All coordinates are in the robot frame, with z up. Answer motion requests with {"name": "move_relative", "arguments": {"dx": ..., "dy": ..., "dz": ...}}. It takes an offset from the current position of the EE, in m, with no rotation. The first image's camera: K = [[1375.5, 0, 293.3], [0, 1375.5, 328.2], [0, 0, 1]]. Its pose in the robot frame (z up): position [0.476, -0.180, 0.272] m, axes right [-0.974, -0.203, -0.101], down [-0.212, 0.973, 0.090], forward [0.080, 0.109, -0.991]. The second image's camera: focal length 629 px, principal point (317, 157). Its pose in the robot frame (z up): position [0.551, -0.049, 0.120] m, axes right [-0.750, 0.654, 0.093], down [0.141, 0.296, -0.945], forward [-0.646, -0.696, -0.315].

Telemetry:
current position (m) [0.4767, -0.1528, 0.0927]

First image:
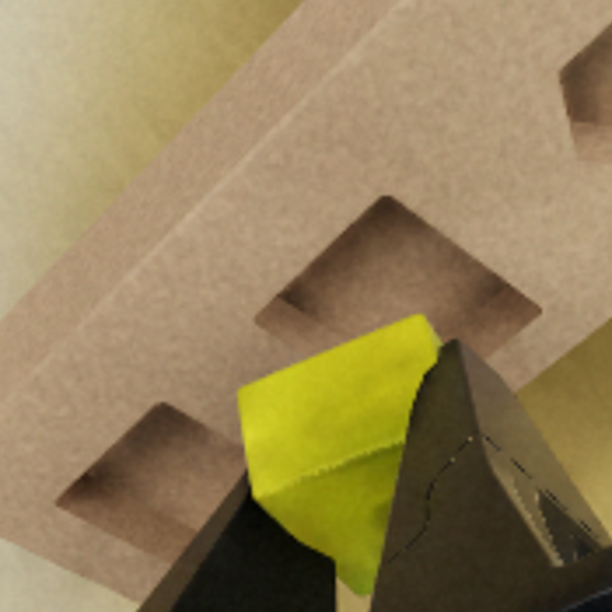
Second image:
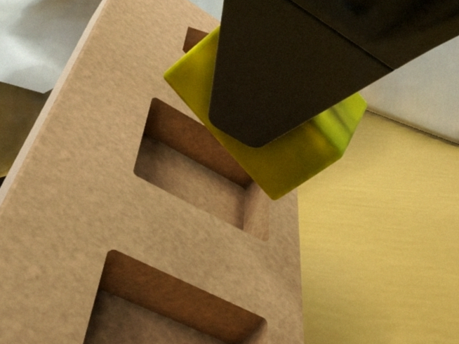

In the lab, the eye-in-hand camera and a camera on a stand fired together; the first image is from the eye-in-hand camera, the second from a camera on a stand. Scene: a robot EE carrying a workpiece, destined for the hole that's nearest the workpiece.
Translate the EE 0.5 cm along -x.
{"name": "move_relative", "arguments": {"dx": -0.0050, "dy": 0.0000, "dz": 0.0000}}
